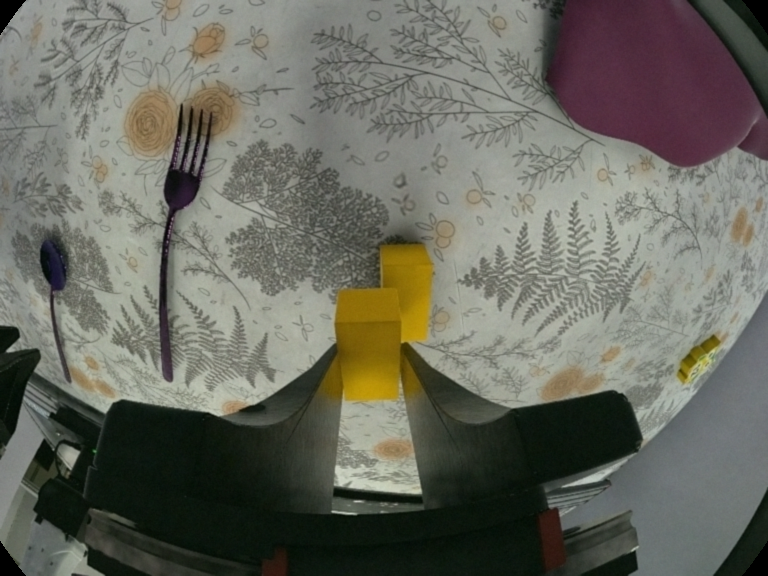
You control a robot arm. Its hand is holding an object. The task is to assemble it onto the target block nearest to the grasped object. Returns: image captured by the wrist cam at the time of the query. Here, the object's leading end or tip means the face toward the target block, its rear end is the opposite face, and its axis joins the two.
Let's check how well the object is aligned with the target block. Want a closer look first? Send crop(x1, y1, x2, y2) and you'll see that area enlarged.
crop(290, 190, 530, 430)
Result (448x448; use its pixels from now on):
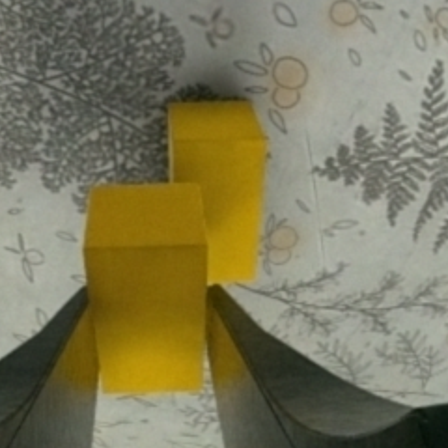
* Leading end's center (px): (147, 262)
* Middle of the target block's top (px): (217, 218)
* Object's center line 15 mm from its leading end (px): (148, 302)
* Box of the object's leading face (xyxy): [89, 181, 199, 329]
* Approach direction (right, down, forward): [-0.05, -0.52, 0.86]
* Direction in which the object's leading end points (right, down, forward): [-0.05, -0.53, 0.84]
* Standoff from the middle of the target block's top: 0.013 m
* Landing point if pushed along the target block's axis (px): (147, 233)

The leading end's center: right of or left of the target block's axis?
Left

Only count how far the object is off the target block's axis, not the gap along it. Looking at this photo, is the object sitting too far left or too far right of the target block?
It's sitting too far left.

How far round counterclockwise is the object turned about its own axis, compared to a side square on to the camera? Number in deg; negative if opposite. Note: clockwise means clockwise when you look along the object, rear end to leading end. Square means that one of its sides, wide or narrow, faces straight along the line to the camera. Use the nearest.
1

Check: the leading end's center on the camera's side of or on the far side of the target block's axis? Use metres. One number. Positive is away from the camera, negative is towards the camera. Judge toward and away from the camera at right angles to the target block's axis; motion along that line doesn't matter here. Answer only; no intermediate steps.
0.003

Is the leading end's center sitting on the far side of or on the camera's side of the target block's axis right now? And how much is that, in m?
0.003 m to the far side
